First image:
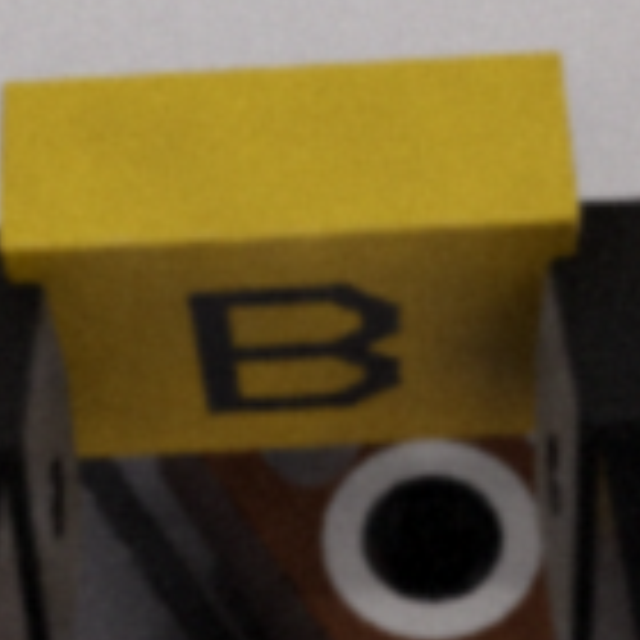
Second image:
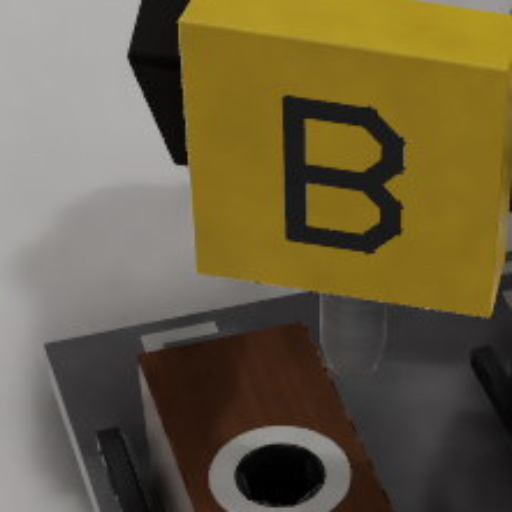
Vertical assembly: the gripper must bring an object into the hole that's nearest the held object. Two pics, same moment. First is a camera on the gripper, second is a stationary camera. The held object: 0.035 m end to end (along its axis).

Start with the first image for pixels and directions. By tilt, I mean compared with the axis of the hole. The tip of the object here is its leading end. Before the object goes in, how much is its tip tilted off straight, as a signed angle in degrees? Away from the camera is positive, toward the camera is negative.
+3.0°
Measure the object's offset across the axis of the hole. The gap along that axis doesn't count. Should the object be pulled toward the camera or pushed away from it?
pushed
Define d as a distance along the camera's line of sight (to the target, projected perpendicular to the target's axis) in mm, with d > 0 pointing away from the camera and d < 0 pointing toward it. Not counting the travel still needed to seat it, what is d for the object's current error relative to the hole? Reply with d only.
-1
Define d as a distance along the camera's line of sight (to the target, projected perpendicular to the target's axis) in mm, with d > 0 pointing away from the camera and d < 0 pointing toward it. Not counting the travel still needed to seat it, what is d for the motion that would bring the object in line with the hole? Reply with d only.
1
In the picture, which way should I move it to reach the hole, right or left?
right
